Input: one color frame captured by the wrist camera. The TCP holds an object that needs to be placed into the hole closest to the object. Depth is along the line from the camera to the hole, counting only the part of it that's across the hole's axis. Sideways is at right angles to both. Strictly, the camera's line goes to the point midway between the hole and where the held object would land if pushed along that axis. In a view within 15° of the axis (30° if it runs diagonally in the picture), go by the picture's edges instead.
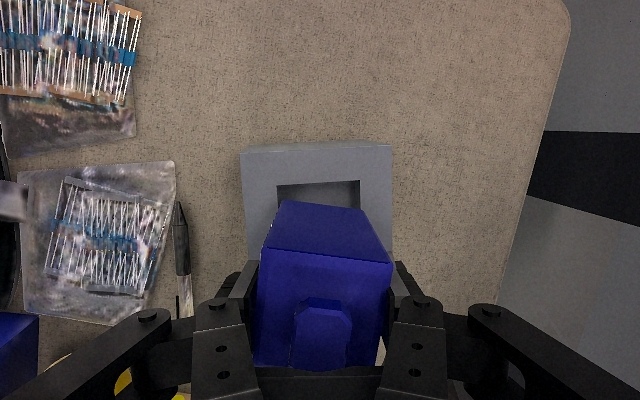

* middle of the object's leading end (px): (317, 243)
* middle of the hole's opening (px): (320, 223)
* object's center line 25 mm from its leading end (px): (317, 260)
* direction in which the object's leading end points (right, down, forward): [-0.01, -0.20, 0.98]
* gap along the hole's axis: 20.7 mm
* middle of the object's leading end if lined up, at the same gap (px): (325, 233)
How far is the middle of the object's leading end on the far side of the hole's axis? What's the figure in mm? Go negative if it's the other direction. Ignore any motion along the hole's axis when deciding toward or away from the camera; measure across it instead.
3.8
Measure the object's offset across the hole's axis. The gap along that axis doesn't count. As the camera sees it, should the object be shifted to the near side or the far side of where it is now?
the near side
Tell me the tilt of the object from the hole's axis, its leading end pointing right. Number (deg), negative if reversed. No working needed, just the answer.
5.6
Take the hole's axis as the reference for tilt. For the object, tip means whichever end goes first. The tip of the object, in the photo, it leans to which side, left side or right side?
right
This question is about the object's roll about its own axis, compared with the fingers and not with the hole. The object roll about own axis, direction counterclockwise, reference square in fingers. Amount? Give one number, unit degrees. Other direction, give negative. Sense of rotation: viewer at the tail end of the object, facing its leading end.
-8.8
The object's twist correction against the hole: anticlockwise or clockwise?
The twist correction is anticlockwise.
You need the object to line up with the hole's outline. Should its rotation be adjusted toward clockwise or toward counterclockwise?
It should be adjusted toward counterclockwise.
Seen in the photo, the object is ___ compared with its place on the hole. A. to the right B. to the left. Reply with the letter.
B
